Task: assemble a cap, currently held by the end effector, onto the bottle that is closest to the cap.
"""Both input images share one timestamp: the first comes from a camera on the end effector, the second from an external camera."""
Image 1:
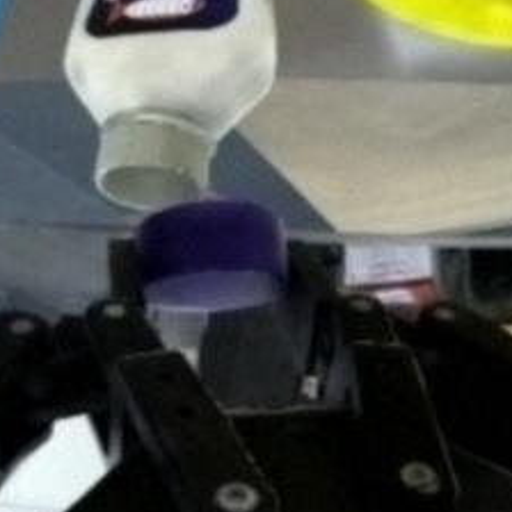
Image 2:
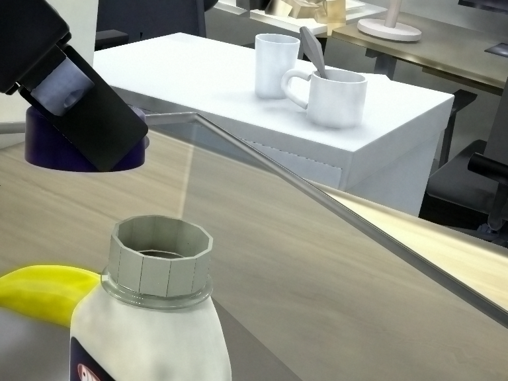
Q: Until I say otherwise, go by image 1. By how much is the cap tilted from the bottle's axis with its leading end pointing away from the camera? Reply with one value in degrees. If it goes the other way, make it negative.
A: 0
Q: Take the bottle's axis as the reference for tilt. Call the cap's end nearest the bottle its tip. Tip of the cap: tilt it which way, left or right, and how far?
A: 9° to the right
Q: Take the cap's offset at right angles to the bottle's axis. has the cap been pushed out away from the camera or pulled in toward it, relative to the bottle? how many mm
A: pulled in toward the camera, 25.6 mm
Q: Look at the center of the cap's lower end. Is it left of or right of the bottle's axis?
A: right
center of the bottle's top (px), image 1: (150, 189)
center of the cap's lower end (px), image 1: (207, 230)
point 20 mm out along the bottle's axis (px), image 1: (141, 247)
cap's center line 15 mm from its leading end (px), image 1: (211, 284)
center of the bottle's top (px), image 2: (163, 236)
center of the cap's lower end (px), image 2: (85, 159)
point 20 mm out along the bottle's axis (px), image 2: (169, 184)
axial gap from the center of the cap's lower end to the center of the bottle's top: 22.0 mm
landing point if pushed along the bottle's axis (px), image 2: (80, 216)
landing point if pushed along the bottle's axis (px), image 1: (214, 159)
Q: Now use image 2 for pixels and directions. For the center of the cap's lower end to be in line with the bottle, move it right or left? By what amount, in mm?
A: right, 30.0 mm
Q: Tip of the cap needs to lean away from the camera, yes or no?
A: Yes
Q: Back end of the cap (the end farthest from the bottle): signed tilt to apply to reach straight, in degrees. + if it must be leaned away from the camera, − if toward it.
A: -9°
